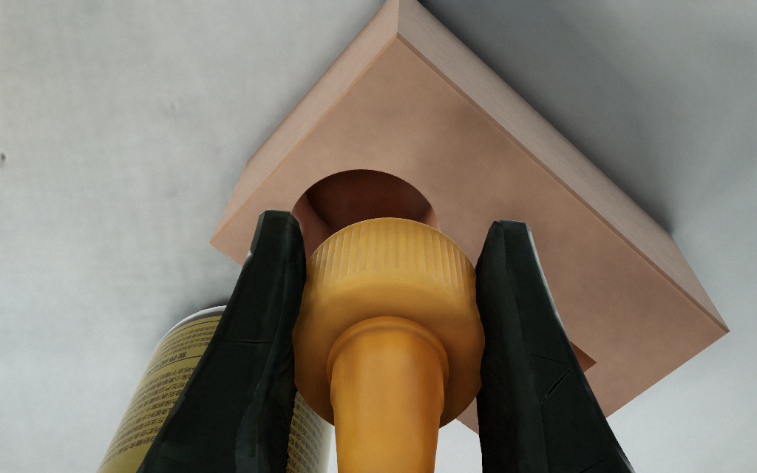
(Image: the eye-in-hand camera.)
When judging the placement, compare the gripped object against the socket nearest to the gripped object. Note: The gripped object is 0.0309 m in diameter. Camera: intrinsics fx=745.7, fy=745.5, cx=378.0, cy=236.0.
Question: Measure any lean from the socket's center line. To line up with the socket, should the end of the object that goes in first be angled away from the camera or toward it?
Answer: toward

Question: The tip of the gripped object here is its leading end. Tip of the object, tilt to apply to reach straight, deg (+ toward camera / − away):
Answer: 4°

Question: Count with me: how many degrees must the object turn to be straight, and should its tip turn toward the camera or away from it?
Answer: 4 degrees, toward the camera.

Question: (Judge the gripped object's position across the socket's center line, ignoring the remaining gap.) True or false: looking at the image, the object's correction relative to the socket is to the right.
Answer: False

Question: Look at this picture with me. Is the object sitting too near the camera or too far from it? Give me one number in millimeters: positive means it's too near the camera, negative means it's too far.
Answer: +5.4 mm

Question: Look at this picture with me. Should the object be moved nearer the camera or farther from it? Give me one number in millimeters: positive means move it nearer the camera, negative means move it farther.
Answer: -5.4 mm
